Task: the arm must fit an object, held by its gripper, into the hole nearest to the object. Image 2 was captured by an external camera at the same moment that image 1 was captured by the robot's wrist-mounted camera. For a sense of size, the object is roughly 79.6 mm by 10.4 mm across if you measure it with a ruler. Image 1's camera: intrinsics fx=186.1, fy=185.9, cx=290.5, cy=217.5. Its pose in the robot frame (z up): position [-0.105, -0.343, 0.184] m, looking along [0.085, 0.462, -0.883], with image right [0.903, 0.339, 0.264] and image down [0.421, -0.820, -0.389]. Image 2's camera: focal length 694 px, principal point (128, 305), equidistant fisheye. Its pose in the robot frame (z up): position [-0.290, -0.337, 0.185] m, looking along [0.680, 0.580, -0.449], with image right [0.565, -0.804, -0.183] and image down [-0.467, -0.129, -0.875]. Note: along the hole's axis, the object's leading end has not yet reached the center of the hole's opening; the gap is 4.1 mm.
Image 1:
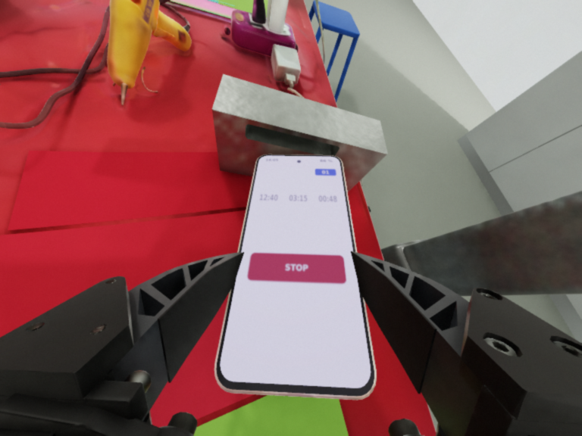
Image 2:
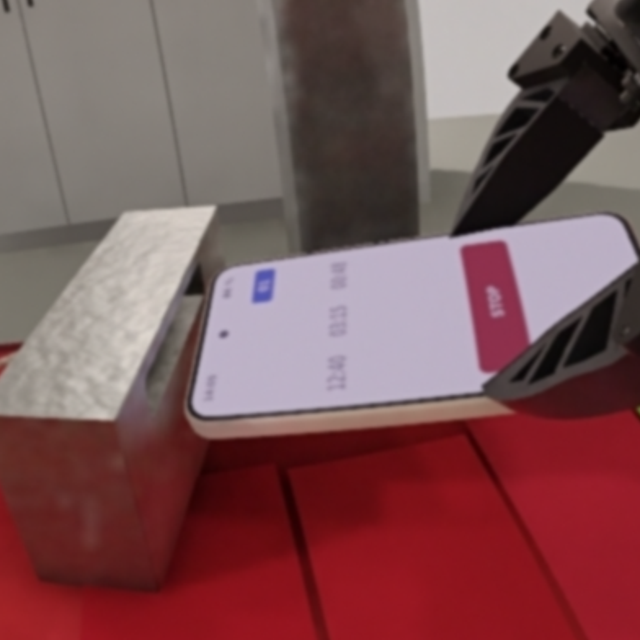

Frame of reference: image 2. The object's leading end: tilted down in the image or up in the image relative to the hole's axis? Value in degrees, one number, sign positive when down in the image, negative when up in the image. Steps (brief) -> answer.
Leading end at (200, 346)
50 mm back along its center line: (333, 331)
If it were straight, that would be at (335, 345)
The difference has a component of 13.3 px up in the image
At about 2.82 px/mm, that's 13.3 / 2.82 = 4.7 mm
Its back end leans asin(4.7 / 50) = 5° that way, so its leading end points down in the image
Answer: 5
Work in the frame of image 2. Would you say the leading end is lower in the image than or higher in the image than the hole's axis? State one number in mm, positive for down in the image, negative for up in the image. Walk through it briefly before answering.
Leading end at (200, 346), hole at (179, 330)
Gap along the axis ≈ 4.1 mm
Pushed straight in, it lands at (189, 346)
Its miss has a component of 17.0 px down in the image
Scale that way ≈ 2.75 px/mm
Offset = 17.0 / 2.75 = 6.2 mm
Answer: 6.2
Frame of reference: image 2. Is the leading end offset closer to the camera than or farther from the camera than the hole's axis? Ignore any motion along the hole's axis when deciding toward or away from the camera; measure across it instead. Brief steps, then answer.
Image 2: leading end at (200, 346), hole at (179, 330)
Image 1: leading end at (299, 158), hole at (293, 142)
Let g be the gap along the axis, d the offset away from image 2's camera, and s the offset downward in image 2
s ≈ 6.2 mm
In image 2 it looks 7.8 mm out along the axis: 0.96 g + 0.27 d = 7.8
In image 1 it looks 5.8 mm across the axis (right is positive): 0.7 d - 0.71 s = 5.8
Solving: g = 4.0 mm, d = 14.6 mm
Answer: farther
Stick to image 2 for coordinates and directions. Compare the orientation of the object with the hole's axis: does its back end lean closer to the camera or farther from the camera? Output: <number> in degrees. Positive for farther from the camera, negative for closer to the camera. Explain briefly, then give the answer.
If it were straight, the object would be seen about 76° from end-on
It's seen about 70° from end-on
Its back end leans 76 - 70 = 6° closer to the camera, so its leading end points farther from the camera
Answer: -6
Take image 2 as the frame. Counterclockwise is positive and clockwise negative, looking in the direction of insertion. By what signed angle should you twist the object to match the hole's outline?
-16°
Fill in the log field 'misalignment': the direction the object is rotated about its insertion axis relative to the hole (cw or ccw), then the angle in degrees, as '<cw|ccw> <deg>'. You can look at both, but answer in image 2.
ccw 16
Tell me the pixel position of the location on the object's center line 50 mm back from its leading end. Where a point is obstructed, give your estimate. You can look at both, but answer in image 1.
(298, 199)
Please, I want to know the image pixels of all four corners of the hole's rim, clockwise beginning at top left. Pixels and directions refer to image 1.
(245, 123), (340, 147), (333, 158), (245, 138)
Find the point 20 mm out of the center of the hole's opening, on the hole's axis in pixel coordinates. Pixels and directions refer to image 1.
(292, 160)
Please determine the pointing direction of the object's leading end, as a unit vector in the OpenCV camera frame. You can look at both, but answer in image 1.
[0.04, -0.84, 0.53]
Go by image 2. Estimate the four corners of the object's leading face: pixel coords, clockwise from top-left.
(209, 274), (216, 291), (189, 429), (180, 413)
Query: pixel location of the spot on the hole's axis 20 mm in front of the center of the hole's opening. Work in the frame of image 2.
(234, 329)
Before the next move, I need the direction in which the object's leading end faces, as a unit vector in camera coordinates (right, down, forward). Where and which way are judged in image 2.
[-0.90, 0.12, 0.42]
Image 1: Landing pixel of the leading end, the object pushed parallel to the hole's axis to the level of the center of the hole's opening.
(299, 154)
